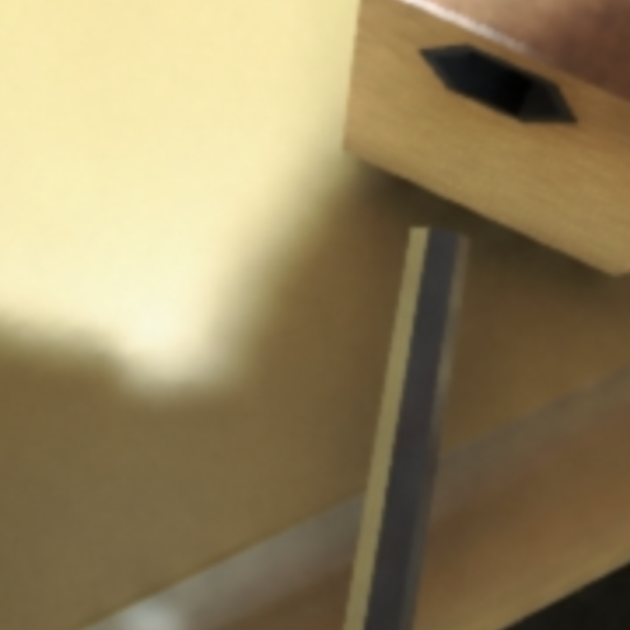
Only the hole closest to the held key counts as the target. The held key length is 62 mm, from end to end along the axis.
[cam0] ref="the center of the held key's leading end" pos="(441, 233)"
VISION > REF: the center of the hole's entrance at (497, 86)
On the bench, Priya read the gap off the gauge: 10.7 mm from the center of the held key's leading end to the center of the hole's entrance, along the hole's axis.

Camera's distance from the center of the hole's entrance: 7.5 cm
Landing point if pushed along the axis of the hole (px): (496, 104)
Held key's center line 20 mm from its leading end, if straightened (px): (321, 509)
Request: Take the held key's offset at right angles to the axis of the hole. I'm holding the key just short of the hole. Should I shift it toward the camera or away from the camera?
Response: I should shift it toward the camera.
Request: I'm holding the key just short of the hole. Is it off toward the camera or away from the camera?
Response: It's off away from the camera.
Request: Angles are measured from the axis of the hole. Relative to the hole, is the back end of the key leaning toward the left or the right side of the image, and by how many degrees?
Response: Toward the right side, 14 degrees
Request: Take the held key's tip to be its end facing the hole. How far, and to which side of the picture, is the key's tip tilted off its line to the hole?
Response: 14° to the left
